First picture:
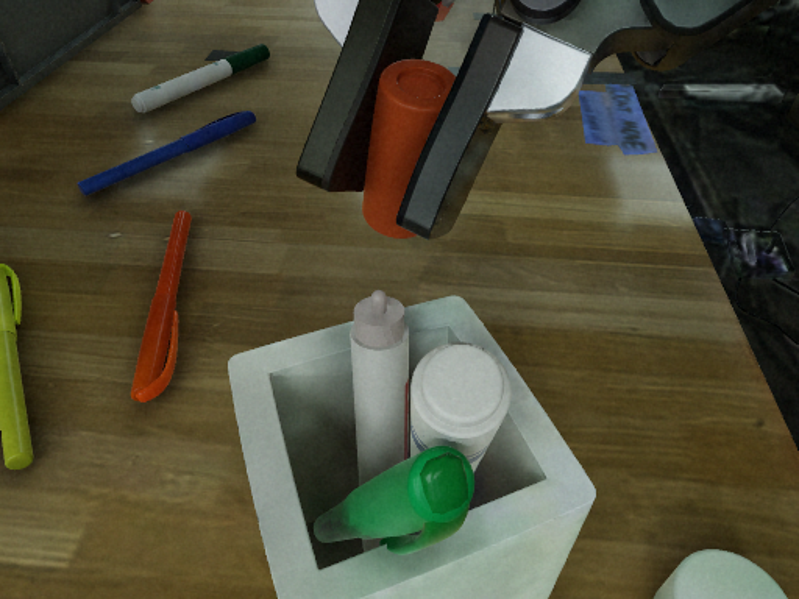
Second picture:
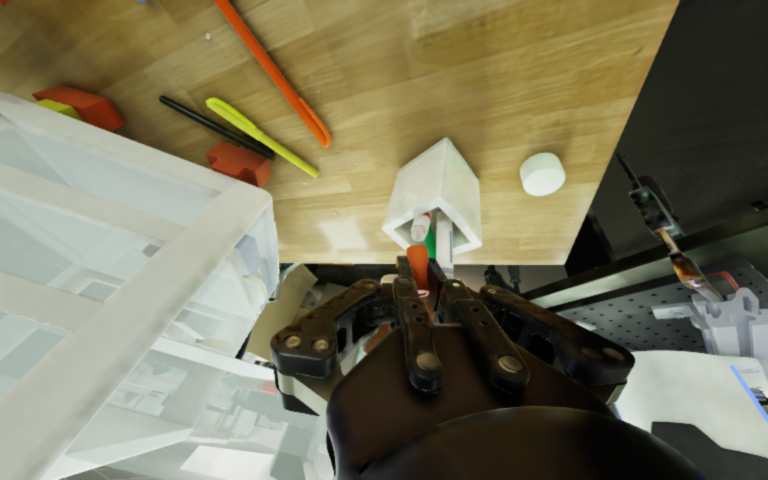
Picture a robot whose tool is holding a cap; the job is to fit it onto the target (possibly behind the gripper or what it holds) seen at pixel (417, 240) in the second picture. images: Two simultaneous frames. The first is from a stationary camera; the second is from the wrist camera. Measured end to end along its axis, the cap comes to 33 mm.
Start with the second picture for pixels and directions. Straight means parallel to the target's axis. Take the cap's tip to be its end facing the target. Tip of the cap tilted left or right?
Left
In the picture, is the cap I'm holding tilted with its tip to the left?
Yes
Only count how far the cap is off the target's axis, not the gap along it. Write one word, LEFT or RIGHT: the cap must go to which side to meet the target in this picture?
LEFT
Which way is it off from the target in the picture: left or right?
Right
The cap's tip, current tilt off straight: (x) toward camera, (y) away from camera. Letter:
x
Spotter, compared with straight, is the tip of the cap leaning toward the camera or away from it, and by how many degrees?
Toward the camera, 8°
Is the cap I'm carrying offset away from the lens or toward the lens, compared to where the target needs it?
It's offset toward the lens.
